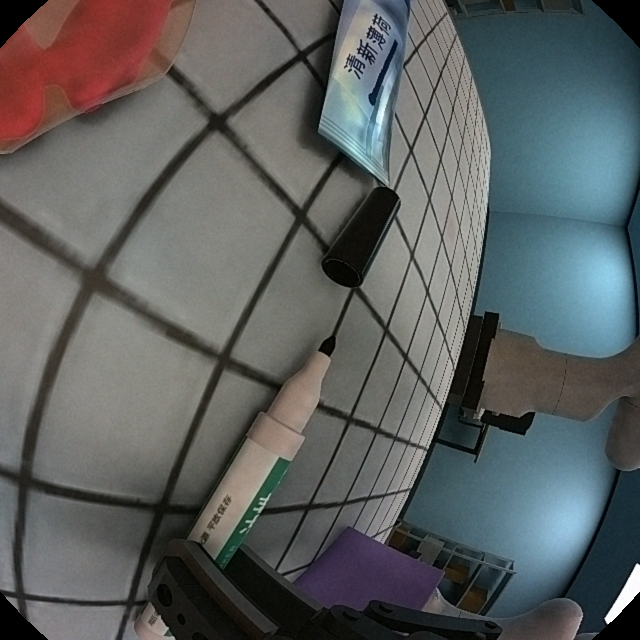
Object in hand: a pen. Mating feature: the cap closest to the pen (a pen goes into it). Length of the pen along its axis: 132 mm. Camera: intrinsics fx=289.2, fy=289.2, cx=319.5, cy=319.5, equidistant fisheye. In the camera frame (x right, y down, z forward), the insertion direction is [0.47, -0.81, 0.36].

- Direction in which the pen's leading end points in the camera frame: [0.48, -0.80, 0.35]
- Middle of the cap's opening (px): [341, 273]
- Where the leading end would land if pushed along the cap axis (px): [356, 293]
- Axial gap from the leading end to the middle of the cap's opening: 17.6 mm
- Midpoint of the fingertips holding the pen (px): [209, 575]
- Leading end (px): [333, 336]
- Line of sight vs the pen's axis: 70.9°
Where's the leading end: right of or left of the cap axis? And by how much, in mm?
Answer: Right, 7.8 mm
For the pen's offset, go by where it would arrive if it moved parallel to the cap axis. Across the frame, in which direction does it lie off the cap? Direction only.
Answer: right
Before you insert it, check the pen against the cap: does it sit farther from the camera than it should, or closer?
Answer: Farther
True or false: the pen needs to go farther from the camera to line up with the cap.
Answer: False
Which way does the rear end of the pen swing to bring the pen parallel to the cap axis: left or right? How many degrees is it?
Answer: Right, 0.9°
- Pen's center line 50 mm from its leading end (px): [251, 476]
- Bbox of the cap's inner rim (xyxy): [324, 260, 358, 285]
